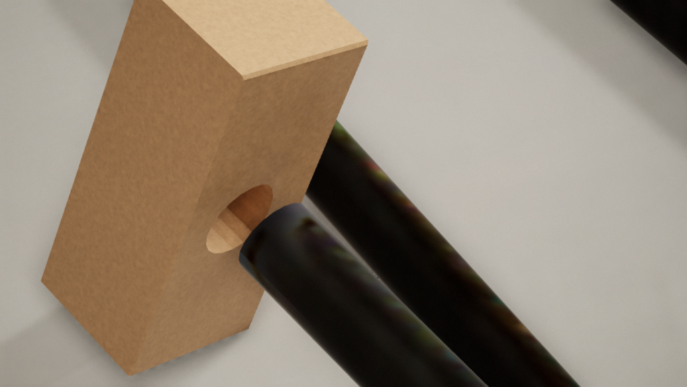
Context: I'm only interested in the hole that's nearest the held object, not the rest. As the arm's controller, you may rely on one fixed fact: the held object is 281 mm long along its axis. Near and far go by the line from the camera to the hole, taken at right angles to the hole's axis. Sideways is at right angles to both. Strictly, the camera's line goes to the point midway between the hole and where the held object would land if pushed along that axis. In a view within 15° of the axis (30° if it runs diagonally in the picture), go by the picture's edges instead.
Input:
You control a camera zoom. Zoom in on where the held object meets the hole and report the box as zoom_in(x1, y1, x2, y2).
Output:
zoom_in(190, 7, 570, 387)
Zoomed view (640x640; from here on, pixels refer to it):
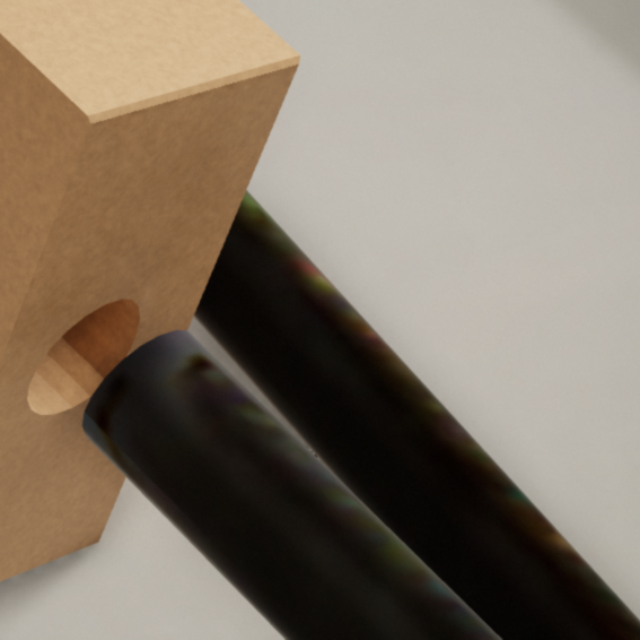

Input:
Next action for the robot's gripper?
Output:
Move the held object 2 mm down in the image and 2 mm farther from the camera. Then push it straight in.
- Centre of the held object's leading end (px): (138, 384)
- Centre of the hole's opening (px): (85, 357)
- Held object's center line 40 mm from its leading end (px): (341, 587)
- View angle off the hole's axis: 63°
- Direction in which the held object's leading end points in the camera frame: [-0.64, -0.62, 0.45]
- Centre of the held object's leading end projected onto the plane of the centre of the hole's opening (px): (93, 340)
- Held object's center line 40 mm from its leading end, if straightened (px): (345, 588)
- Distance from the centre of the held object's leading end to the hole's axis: 3 mm
